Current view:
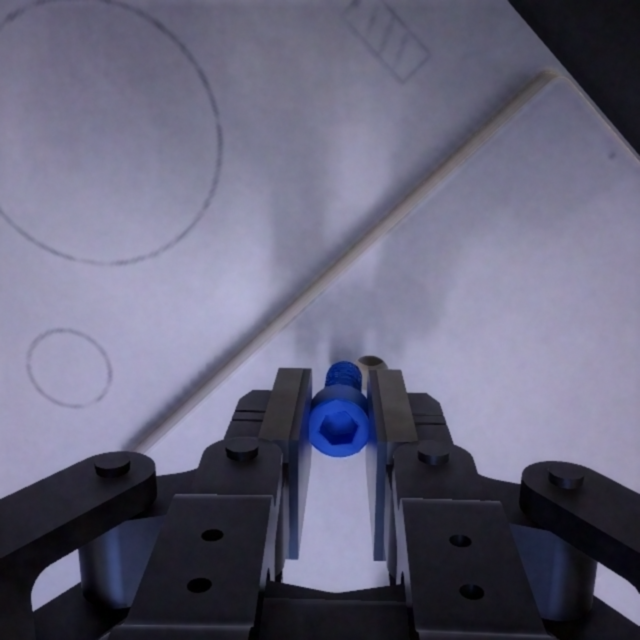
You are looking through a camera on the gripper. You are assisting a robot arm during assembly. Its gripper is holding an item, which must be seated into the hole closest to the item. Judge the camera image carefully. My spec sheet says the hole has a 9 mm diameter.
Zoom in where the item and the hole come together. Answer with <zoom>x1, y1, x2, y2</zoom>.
<zoom>250, 330, 400, 480</zoom>
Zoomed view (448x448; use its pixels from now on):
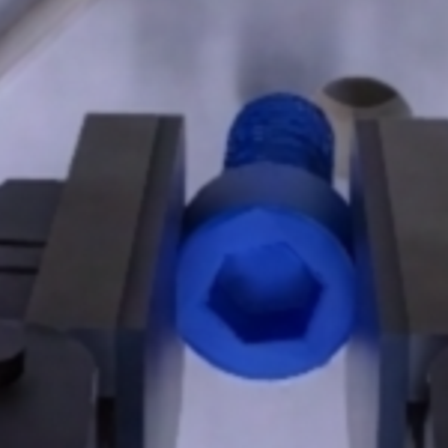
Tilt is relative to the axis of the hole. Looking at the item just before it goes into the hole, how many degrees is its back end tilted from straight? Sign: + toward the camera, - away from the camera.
+4.2°
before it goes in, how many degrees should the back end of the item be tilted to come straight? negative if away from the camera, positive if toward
-4.2°
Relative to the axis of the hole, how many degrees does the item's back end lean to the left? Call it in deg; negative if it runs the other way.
-0.2
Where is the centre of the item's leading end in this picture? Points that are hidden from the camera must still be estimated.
[281, 140]
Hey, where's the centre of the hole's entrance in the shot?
[357, 129]
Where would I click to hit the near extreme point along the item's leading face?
[285, 90]
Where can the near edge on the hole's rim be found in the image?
[362, 78]
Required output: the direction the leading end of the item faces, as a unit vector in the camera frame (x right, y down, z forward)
[0.08, -0.29, 0.95]
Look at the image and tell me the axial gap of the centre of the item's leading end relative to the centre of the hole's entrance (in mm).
4.6
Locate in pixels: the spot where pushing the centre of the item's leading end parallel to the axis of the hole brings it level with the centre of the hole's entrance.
[284, 115]
